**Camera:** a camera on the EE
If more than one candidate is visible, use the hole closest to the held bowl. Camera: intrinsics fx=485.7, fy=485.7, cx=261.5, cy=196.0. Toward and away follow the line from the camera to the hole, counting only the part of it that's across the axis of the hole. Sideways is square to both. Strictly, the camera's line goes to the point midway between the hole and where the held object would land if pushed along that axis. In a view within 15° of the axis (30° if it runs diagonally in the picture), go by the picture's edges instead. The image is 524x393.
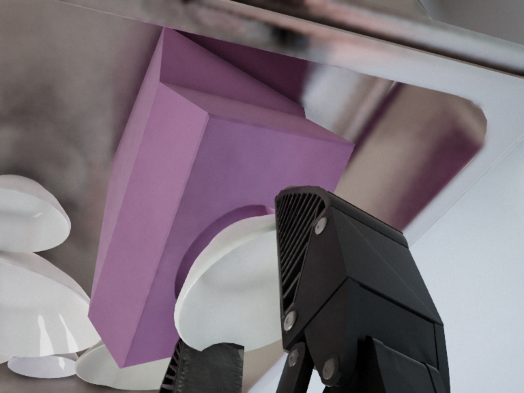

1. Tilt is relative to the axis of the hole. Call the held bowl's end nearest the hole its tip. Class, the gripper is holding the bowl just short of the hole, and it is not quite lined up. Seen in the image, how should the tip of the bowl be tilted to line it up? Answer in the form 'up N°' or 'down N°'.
down 15°
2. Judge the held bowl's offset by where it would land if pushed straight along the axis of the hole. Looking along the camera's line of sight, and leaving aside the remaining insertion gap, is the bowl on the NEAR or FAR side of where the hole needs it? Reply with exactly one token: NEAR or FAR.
NEAR
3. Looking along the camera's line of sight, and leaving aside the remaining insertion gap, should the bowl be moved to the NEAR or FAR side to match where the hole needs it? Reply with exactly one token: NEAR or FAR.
FAR
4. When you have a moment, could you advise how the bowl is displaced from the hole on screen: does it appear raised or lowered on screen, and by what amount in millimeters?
Raised, 7.6 mm
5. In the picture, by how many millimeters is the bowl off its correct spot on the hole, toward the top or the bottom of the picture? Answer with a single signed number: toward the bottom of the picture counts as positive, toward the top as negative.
-7.6 mm
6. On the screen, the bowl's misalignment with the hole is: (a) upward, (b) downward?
(a) upward
